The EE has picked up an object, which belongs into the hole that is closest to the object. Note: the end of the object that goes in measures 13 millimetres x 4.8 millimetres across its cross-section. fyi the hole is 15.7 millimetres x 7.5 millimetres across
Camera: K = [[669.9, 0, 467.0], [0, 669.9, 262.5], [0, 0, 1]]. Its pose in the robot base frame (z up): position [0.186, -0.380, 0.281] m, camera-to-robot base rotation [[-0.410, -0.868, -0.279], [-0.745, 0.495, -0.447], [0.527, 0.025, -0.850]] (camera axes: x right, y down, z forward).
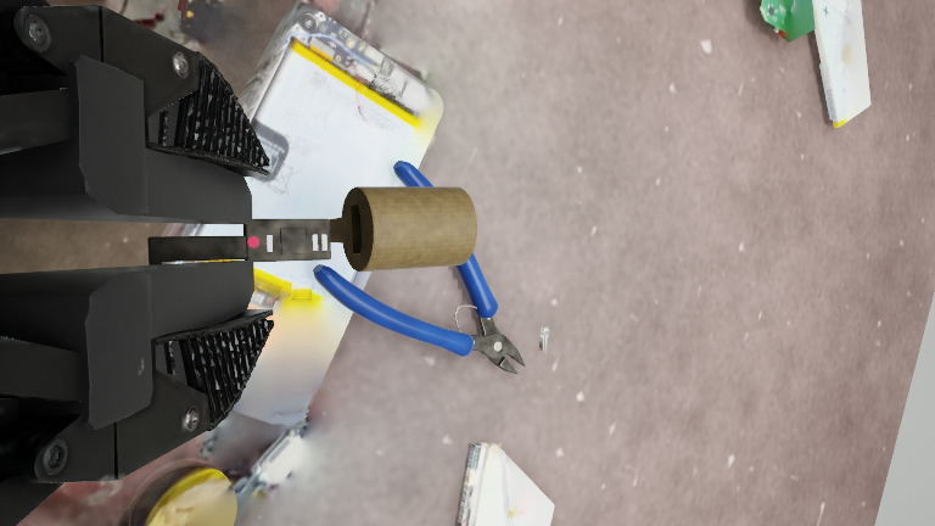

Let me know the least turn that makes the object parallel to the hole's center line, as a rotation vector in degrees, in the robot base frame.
[1, 0, 1]

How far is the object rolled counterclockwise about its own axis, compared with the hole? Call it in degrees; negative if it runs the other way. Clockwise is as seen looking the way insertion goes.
+2

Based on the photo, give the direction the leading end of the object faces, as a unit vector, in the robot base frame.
[-0.46, -0.89, 0.01]

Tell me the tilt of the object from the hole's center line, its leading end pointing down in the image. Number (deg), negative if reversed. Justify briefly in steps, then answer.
Leading end at (329, 239)
50 mm back along its center line: (156, 242)
If it were straight, that would be at (156, 246)
The difference has a component of 4.0 px up in the image
At about 3.6 px/mm, that's 4.0 / 3.6 = 1.1 mm
Its tail end leans asin(1.1 / 50) = 1° that way, so its leading end points down in the image
Final answer: +1

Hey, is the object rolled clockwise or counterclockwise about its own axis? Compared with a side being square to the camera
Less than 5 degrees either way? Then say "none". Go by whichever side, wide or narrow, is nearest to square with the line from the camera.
none

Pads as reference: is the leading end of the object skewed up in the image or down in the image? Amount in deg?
0 degrees

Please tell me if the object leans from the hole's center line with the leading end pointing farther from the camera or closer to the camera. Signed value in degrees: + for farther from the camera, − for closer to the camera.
-1

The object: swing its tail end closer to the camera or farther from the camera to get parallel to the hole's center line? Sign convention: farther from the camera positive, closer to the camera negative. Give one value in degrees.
-1

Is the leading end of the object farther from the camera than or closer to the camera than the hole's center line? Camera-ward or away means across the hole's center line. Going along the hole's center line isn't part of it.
farther

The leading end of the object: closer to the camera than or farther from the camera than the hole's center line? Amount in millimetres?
1.8 mm farther
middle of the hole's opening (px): (356, 229)
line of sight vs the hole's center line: 68 degrees
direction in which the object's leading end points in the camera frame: [0.86, -0.03, 0.52]
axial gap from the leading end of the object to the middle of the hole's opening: 8.7 mm
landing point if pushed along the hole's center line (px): (354, 238)
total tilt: 1 degree
